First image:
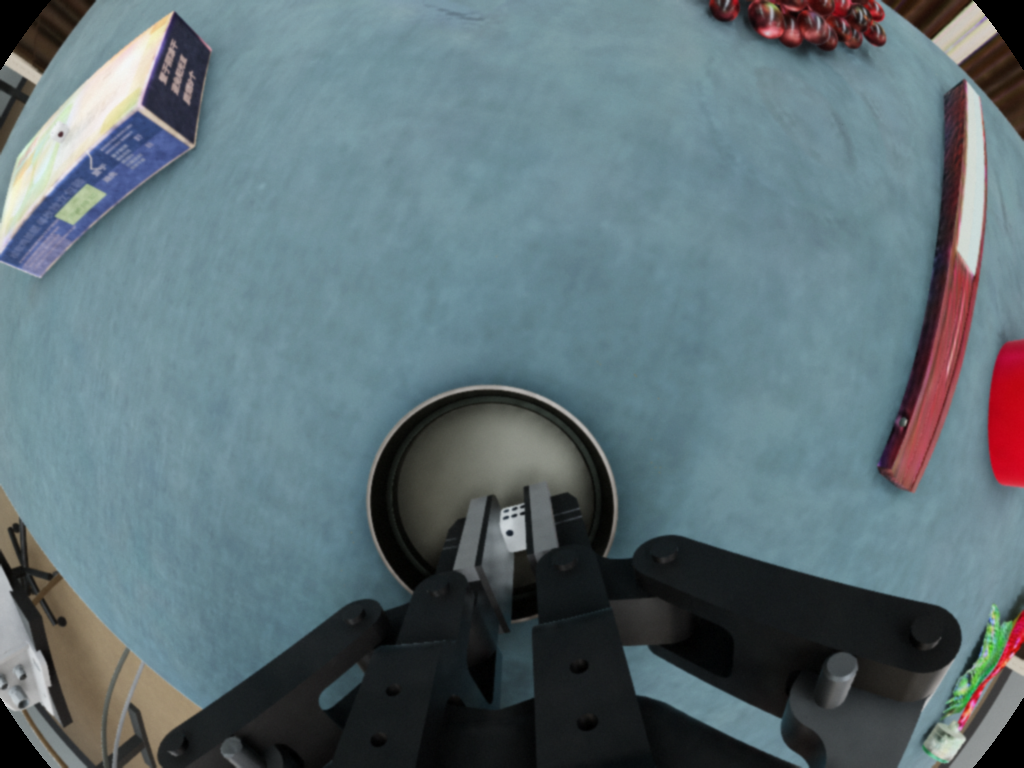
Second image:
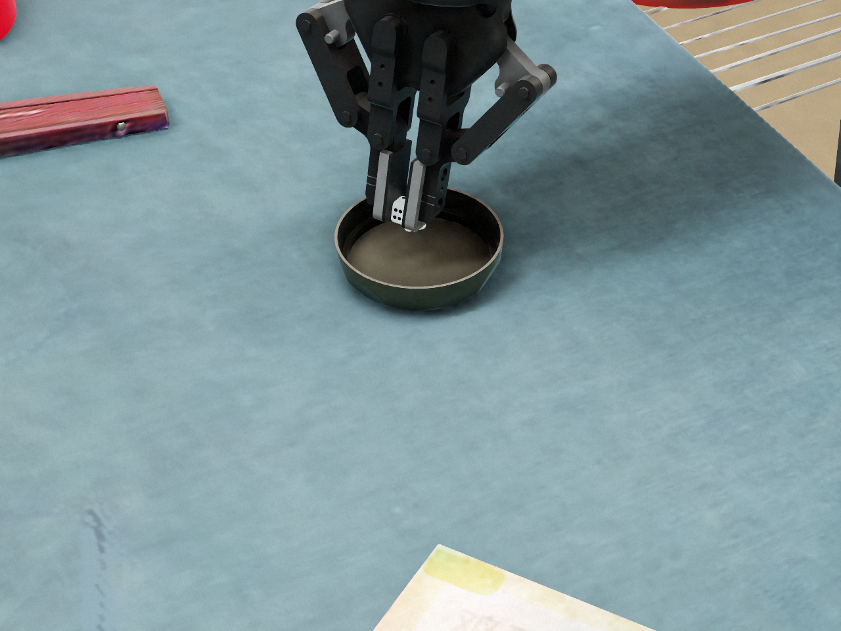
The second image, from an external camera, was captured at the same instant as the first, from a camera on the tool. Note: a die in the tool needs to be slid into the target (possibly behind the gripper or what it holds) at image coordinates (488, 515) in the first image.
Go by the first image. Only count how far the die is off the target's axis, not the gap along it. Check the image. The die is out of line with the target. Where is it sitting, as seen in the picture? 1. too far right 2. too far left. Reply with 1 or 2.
1
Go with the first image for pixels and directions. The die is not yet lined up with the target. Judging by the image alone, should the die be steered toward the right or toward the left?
Toward the left
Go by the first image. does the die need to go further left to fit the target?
yes
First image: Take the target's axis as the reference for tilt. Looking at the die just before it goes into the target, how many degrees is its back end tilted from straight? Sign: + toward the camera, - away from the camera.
-13.4°
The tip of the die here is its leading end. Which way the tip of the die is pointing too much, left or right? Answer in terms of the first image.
It points too much to the left.
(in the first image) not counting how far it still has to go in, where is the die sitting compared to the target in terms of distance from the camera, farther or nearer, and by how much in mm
nearer, 2.2 mm
